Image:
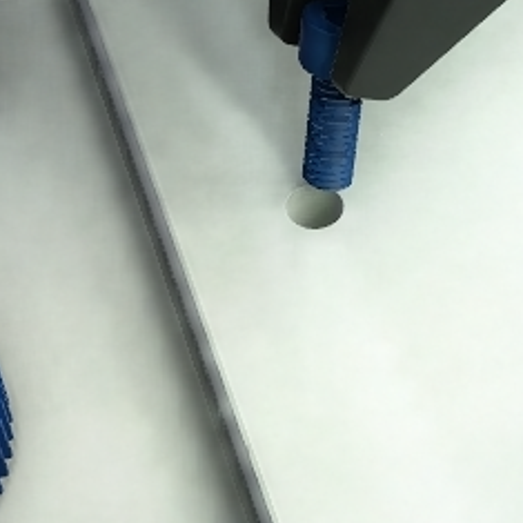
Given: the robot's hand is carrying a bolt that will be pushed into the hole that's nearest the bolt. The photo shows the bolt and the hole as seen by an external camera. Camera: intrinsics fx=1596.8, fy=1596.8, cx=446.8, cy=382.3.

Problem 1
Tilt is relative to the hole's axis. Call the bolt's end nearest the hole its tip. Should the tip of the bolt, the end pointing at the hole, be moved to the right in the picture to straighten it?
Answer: Yes
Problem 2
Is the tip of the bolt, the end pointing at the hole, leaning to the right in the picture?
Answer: No
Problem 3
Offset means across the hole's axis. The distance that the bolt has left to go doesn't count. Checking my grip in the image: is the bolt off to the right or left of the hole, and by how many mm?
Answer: Right, 2 mm
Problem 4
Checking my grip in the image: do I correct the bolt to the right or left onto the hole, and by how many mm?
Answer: Left, 2 mm
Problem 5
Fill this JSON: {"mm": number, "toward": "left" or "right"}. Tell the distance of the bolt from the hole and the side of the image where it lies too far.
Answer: {"mm": 2, "toward": "right"}
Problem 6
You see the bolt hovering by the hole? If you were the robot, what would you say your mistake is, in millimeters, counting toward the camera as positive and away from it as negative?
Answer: -4 mm
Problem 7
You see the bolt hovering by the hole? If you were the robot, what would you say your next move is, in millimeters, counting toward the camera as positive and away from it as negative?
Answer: +4 mm
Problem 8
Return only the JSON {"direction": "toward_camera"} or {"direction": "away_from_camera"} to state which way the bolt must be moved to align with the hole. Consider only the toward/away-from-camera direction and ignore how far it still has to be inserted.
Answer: {"direction": "toward_camera"}
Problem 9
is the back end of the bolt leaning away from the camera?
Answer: yes
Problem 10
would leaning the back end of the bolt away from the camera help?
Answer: no
